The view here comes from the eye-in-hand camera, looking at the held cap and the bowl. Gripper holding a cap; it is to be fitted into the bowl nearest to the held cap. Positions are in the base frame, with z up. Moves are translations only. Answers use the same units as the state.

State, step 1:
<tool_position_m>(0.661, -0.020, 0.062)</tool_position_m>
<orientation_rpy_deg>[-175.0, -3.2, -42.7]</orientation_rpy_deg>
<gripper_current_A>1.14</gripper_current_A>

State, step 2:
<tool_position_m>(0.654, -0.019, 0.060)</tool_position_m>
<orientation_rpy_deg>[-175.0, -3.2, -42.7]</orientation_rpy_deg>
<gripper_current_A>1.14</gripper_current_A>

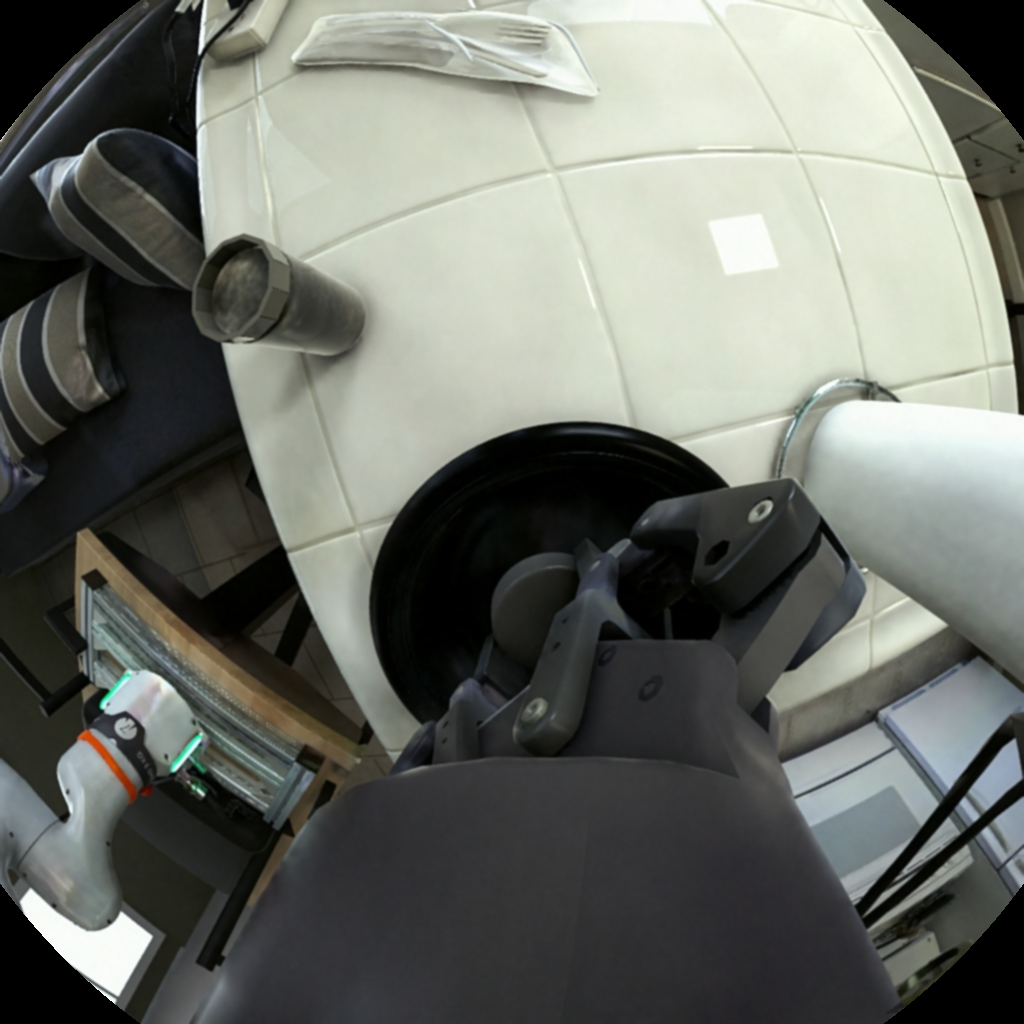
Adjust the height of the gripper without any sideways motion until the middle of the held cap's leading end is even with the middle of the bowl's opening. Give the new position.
(0.654, -0.019, 0.053)
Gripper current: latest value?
1.14 A
